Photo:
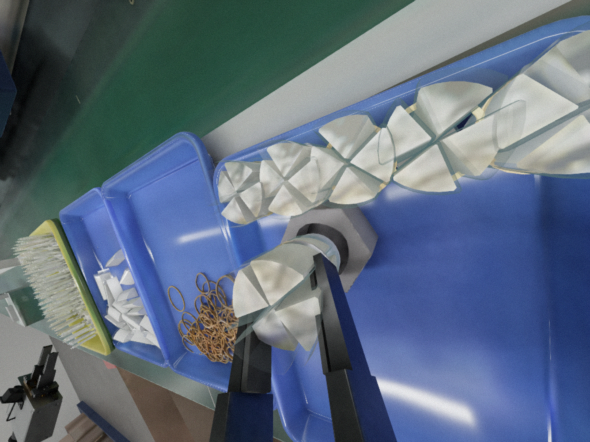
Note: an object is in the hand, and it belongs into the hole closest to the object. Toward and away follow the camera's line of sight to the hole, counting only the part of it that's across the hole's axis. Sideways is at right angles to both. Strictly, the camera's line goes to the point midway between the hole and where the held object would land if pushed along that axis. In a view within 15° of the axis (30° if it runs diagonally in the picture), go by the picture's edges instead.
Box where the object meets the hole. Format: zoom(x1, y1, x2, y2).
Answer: zoom(180, 220, 370, 410)
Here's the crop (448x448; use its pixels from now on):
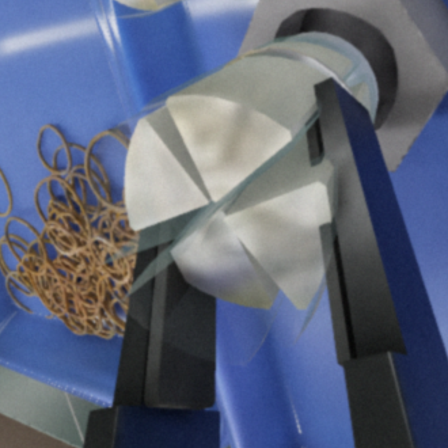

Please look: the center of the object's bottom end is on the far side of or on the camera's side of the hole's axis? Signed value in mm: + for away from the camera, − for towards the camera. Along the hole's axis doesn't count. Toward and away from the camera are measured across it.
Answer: 3.9

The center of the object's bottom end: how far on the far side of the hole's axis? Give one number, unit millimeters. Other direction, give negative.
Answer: 3.9

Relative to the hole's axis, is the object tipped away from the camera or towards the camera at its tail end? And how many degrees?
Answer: towards, 10.2°

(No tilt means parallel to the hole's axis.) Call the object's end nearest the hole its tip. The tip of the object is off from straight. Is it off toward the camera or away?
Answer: away
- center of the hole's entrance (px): (329, 73)
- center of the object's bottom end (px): (318, 89)
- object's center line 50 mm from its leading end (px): (258, 160)
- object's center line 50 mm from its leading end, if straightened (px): (231, 181)
